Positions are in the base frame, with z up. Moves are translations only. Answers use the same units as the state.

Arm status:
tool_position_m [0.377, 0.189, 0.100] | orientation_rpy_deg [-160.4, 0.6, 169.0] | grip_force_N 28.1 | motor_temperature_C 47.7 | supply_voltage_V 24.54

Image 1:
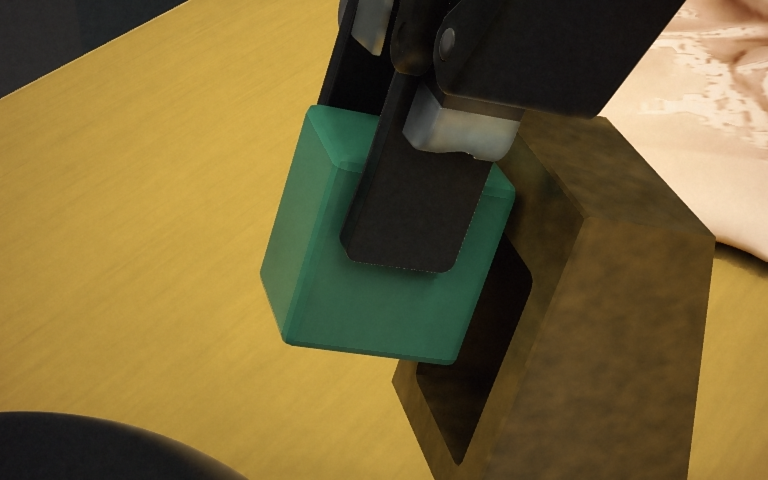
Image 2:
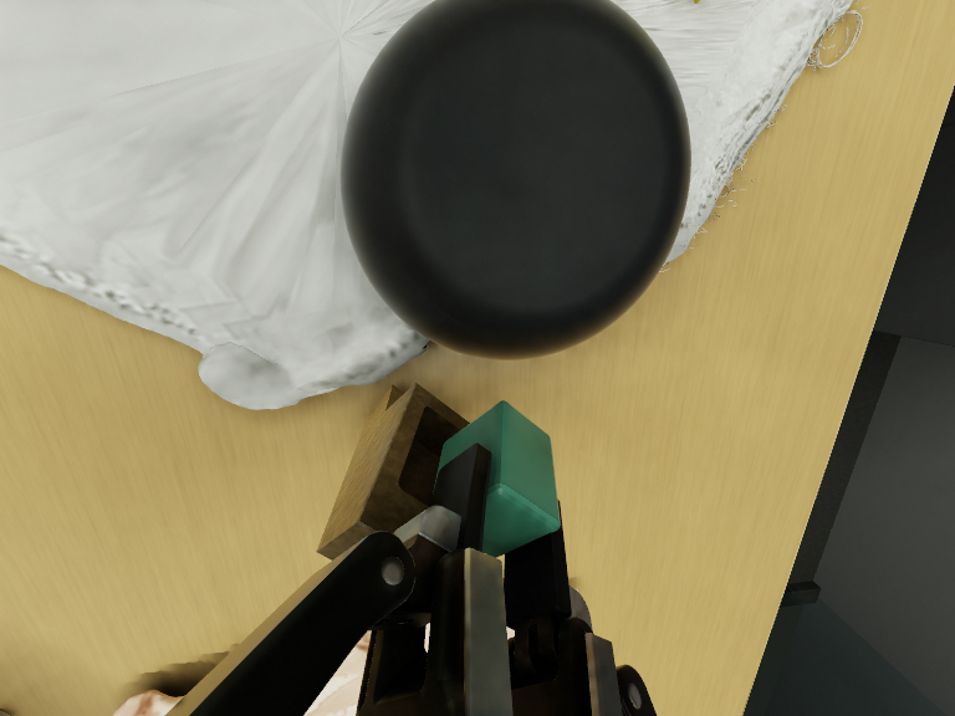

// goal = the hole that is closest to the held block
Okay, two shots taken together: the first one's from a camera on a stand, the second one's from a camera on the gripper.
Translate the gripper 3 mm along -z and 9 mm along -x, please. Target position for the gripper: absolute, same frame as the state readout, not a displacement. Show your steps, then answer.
Now at [0.377, 0.189, 0.100]
Move by [-0.009, 0.000, -0.003]
x: 0.377 - 0.009 = 0.368
y: 0.189 + 0.000 = 0.189
z: 0.100 - 0.003 = 0.097
Answer: [0.368, 0.189, 0.097]
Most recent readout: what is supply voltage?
24.54 V
